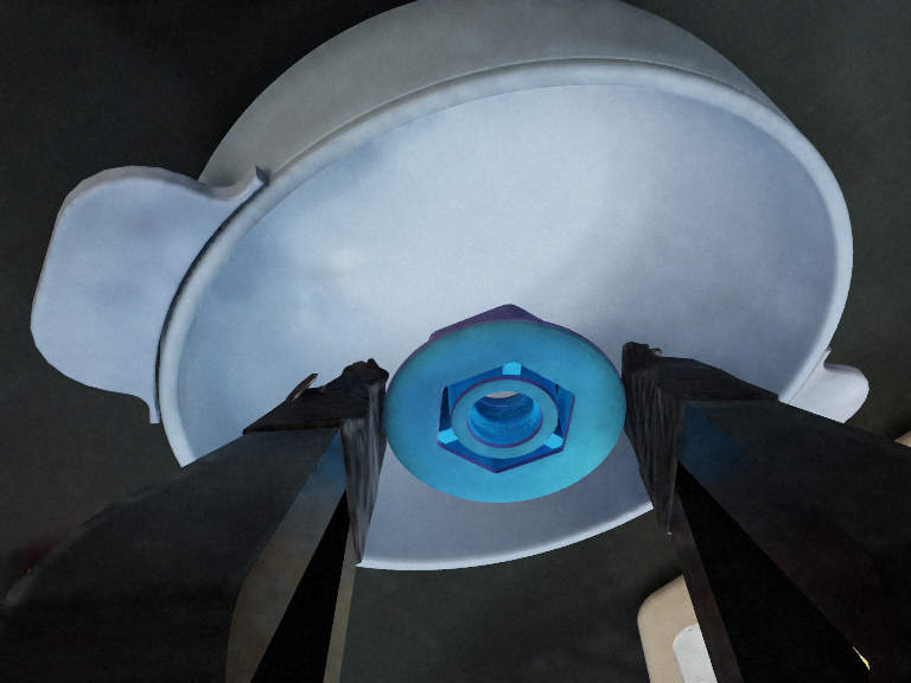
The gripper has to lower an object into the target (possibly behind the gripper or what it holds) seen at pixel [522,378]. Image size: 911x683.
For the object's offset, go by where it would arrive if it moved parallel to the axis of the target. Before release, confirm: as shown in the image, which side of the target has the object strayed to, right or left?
Left
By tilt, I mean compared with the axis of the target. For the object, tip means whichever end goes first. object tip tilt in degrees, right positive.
8.1
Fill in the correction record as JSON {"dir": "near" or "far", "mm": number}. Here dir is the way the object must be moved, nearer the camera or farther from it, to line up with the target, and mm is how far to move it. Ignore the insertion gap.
{"dir": "far", "mm": 9.8}
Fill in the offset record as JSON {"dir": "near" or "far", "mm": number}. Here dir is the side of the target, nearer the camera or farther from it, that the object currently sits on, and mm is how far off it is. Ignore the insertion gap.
{"dir": "near", "mm": 9.8}
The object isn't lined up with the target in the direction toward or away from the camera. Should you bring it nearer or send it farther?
Farther
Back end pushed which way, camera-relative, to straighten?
Away from the camera.
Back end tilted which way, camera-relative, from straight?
Toward the camera.
